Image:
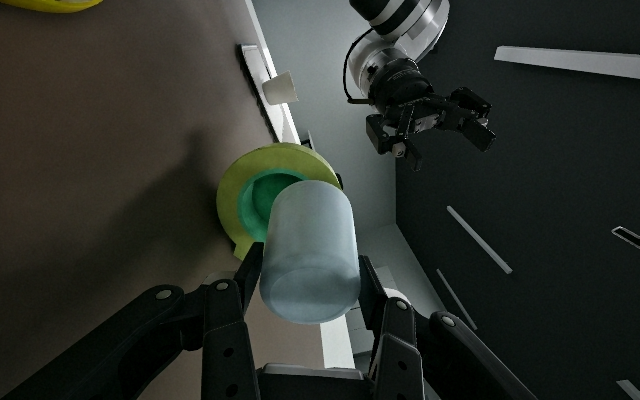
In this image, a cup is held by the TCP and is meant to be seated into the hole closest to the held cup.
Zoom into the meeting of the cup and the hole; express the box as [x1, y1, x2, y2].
[160, 140, 420, 400]
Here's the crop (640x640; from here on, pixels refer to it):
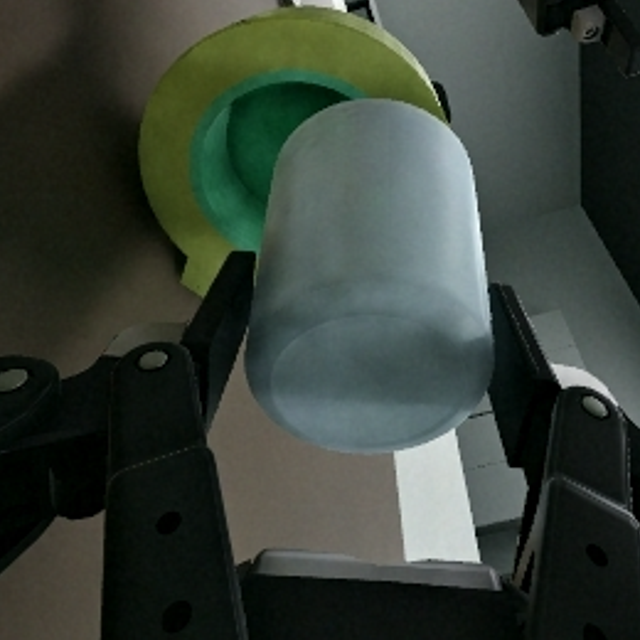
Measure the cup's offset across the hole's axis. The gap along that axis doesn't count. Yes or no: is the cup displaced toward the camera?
Yes
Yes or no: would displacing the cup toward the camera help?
No
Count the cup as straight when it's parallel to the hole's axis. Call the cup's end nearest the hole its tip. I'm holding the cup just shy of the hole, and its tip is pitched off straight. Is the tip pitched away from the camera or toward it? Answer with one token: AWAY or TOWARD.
TOWARD
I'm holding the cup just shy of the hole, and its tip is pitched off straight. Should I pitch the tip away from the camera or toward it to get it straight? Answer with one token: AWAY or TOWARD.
AWAY
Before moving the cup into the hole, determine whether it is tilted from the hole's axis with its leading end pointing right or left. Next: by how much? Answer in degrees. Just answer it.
left, 1 degree
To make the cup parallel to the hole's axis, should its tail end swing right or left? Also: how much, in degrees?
left, 1 degree
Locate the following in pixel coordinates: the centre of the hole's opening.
(299, 177)
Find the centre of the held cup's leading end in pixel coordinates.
(373, 191)
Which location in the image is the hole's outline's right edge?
(395, 194)
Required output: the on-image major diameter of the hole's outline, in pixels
198 px
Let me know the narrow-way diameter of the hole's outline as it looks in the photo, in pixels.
175 px
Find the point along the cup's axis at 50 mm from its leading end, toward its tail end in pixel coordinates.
(371, 284)
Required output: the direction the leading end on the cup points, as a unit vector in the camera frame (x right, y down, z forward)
[-0.03, -0.44, 0.90]
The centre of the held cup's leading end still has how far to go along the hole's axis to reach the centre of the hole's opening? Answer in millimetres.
15.0 mm
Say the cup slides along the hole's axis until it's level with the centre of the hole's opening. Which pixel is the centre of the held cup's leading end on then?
(374, 174)
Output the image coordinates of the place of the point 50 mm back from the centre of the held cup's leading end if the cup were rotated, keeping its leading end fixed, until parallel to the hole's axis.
(372, 272)
